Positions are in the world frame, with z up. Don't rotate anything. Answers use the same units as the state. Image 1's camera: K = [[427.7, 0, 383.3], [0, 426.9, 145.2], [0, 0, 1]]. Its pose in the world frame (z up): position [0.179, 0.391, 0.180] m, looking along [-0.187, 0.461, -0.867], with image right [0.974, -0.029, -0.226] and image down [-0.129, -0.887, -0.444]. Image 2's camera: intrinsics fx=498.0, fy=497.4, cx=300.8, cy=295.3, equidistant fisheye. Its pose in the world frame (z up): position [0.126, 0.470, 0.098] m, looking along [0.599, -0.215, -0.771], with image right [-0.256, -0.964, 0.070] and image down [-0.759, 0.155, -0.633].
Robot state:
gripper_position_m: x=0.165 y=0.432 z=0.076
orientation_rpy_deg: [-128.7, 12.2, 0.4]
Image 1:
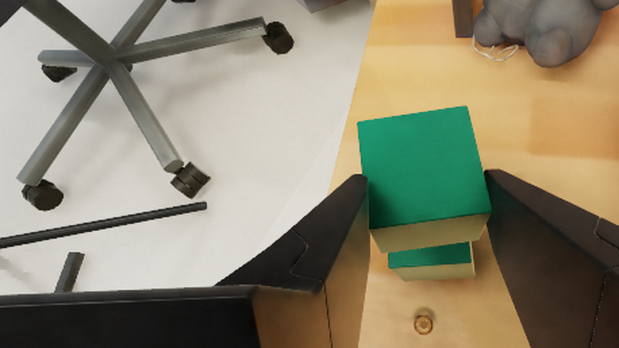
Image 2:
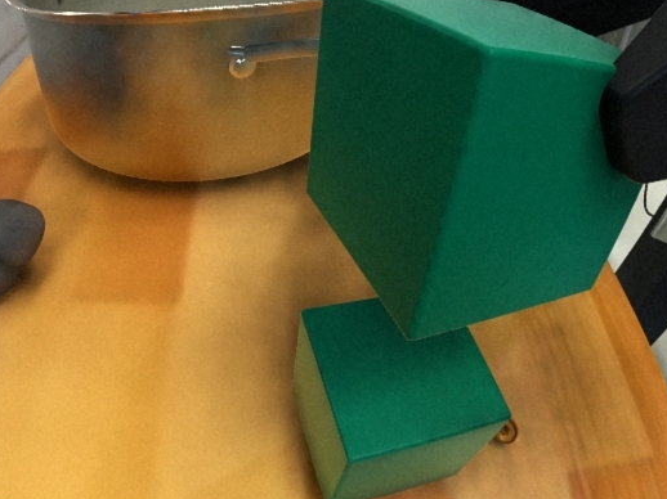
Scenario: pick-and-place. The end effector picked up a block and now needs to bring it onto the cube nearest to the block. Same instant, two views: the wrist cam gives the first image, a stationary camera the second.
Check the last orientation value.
[-128.7, 12.2, 0.4]
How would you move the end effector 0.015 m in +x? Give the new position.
x=0.180 y=0.432 z=0.076
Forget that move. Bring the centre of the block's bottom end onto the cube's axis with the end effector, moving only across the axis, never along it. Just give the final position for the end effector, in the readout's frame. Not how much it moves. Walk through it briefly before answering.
Now at x=0.165 y=0.432 z=0.076
Move by x=-0.002 y=0.000 z=0.000
x: 0.165 - 0.002 = 0.163
y: 0.432 + 0.000 = 0.432
z: 0.076 + 0.000 = 0.076
Final answer: x=0.163 y=0.432 z=0.076
